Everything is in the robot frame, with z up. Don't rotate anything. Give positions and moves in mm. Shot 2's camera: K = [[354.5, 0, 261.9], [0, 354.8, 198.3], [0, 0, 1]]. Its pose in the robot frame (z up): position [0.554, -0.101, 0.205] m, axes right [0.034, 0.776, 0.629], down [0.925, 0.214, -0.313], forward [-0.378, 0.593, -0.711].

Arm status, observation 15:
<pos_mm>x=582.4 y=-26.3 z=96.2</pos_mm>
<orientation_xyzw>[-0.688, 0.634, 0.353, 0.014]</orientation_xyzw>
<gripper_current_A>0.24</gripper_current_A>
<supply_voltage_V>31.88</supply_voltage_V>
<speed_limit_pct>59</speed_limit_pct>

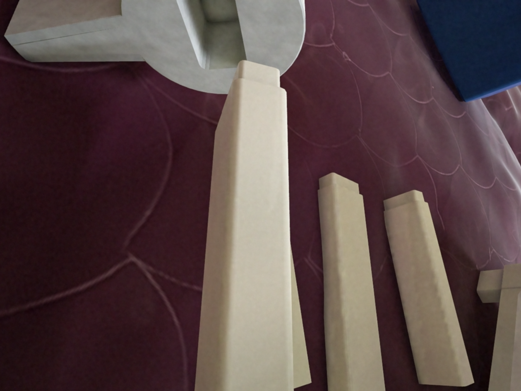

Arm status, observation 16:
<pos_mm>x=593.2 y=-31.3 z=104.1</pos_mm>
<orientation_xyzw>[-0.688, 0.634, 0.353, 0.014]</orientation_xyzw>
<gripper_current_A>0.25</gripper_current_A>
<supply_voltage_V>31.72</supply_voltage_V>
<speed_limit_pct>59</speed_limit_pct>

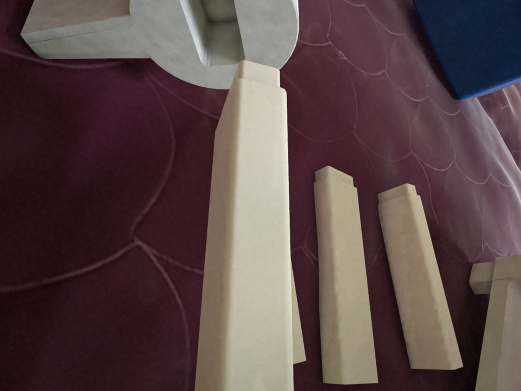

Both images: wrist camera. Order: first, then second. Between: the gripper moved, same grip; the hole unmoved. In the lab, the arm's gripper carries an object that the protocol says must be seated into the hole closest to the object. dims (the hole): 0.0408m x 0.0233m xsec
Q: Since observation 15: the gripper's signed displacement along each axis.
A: x=10.8 y=-5.0 z=7.9

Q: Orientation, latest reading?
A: [-0.688, 0.634, 0.353, 0.014]
